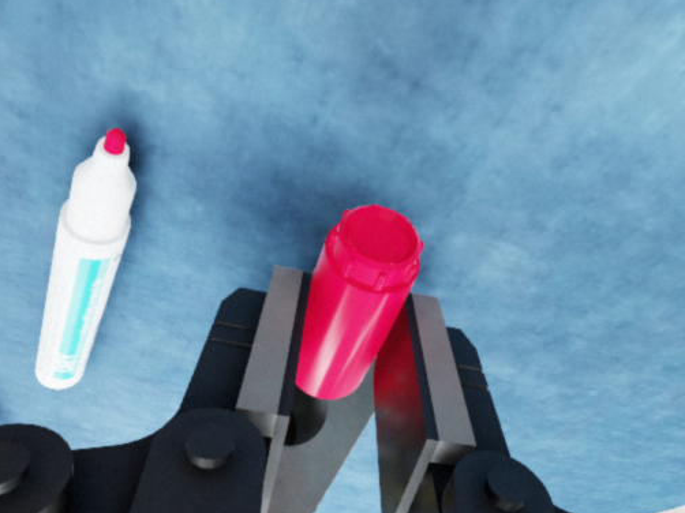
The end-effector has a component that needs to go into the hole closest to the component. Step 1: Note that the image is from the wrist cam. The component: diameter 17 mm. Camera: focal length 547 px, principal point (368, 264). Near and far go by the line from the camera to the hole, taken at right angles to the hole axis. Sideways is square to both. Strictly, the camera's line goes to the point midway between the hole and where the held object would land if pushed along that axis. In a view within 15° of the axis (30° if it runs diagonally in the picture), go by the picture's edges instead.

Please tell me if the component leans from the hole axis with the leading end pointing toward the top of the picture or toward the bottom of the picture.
Down
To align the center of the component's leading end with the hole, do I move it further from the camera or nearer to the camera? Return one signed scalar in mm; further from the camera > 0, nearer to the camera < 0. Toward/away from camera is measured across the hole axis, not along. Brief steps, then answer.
Leading end at (326, 364), hole at (287, 400)
Gap along the axis ≈ 19.3 mm
Pushed straight in, it lands at (291, 395)
Its miss has a component of 6.7 px further from the camera
Scale that way ≈ 3.73 px/mm
Offset = 6.7 / 3.73 = 1.8 mm
Answer: -1.8
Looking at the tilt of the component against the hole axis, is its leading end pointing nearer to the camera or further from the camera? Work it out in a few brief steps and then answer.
Leading end at (326, 364)
30 mm back along its center line: (360, 284)
If it were straight, that would be at (399, 298)
The difference has a component of 16.3 px nearer to the camera
At about 4.06 px/mm, that's 16.3 / 4.06 = 4.0 mm
Its rear end leans asin(4.0 / 30) = 8° that way, so its leading end points further from the camera
Answer: Further
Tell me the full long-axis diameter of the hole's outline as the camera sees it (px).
90 px
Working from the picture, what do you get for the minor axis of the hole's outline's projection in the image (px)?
80 px
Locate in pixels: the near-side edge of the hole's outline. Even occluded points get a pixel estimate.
(255, 429)
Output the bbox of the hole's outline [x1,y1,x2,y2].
[243, 358, 327, 445]
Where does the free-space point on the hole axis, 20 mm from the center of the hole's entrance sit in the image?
(323, 368)
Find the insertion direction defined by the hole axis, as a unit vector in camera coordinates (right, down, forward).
[-0.49, 0.52, 0.70]
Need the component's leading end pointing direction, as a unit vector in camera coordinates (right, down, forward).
[-0.26, 0.60, 0.76]
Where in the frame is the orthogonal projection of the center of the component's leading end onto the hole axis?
(321, 369)
